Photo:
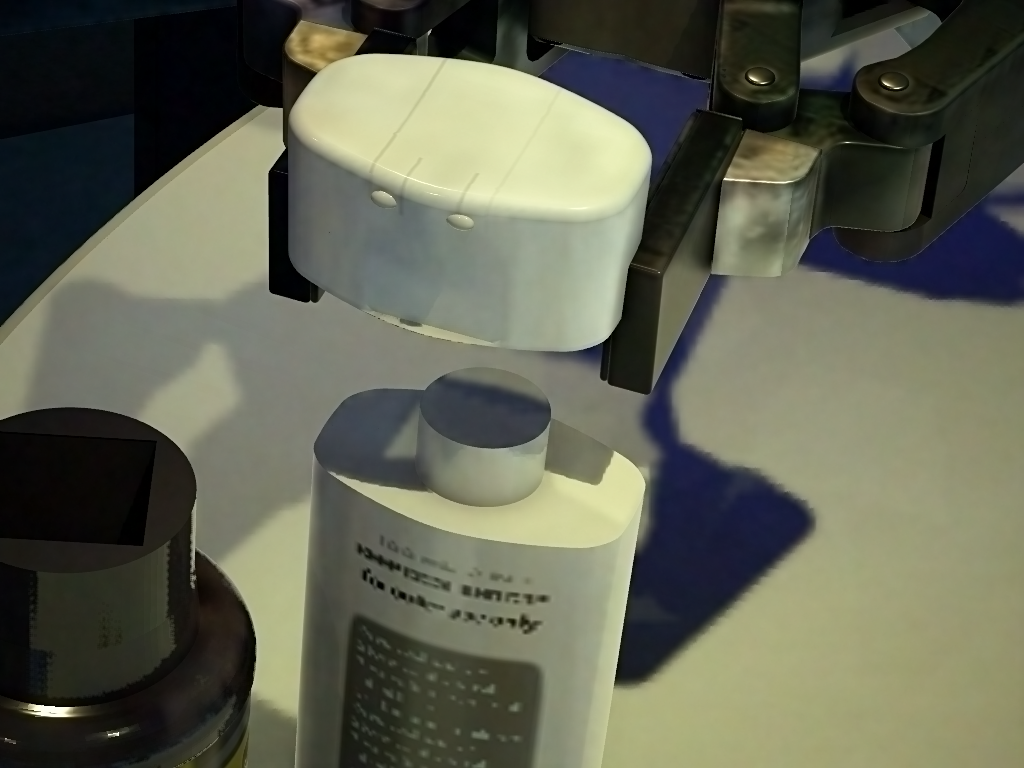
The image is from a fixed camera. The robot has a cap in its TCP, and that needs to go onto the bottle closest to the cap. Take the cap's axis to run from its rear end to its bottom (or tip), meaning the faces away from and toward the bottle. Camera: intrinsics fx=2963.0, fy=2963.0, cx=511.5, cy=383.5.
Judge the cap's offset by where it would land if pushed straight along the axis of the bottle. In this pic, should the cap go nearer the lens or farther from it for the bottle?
Nearer
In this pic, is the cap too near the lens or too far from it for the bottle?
Too far
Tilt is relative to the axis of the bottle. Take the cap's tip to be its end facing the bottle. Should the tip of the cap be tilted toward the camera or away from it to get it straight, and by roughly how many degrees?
Toward the camera, 3°
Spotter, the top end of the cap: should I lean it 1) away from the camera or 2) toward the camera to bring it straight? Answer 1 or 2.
1
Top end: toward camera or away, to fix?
away
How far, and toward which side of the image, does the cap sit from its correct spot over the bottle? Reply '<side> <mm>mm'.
left 5.1mm
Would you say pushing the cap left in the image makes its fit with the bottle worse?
Yes
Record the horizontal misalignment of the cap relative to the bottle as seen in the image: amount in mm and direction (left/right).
5.1 mm left
